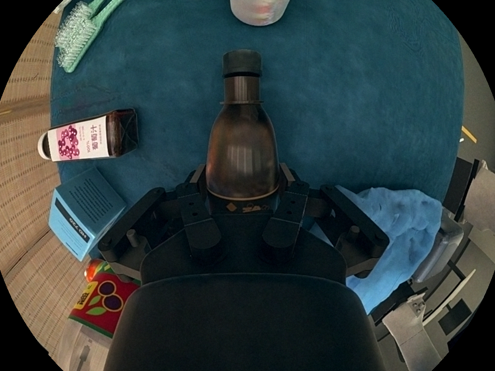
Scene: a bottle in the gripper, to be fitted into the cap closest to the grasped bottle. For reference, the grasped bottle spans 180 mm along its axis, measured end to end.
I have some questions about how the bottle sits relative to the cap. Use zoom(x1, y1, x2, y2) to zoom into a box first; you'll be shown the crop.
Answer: zoom(90, 0, 290, 200)
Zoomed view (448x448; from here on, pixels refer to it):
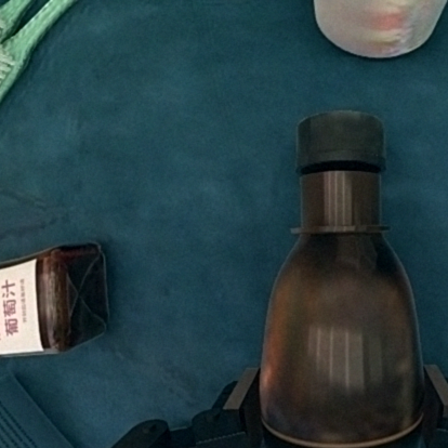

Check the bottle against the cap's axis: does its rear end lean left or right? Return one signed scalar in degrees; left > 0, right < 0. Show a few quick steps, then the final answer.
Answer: Leading end at [340, 176]
50 mm back along its center line: [342, 325]
If it were straight, that would be at [342, 327]
The difference has a component of 0.5 px left
At about 3.01 px/mm, that's 0.5 / 3.01 = 0.2 mm
Its rear end leans asin(0.2 / 50) = 0° that way
=> 0

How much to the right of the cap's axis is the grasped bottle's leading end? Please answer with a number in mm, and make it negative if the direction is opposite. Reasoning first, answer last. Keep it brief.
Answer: Leading end at [340, 176], cap at [340, 170]
Gap along the axis ≈ 4.9 mm
Pushed straight in, it lands at [340, 162]
Its miss has a component of 0.5 px left
Scale that way ≈ 3.04 px/mm
Offset = 0.5 / 3.04 = 0.2 mm
=> -0.2

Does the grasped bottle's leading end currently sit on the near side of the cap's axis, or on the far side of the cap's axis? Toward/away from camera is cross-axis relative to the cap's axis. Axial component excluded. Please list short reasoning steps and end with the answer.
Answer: Leading end at [340, 176], cap at [340, 170]
Gap along the axis ≈ 4.9 mm
Pushed straight in, it lands at [340, 162]
Its miss has a component of 8.0 px to the near side
Scale that way ≈ 0.62 px/mm
Offset = 8.0 / 0.62 = 12.9 mm
=> Near side

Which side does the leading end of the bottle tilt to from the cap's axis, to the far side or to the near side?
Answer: Near side

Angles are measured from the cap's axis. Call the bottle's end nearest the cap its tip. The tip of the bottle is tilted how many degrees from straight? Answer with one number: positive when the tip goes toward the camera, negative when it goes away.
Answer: +3°

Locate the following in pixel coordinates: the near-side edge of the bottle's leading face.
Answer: [340, 170]

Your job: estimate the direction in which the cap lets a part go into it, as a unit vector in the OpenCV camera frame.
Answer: [-0.01, -0.92, -0.39]

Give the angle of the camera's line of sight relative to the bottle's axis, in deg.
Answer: 82°
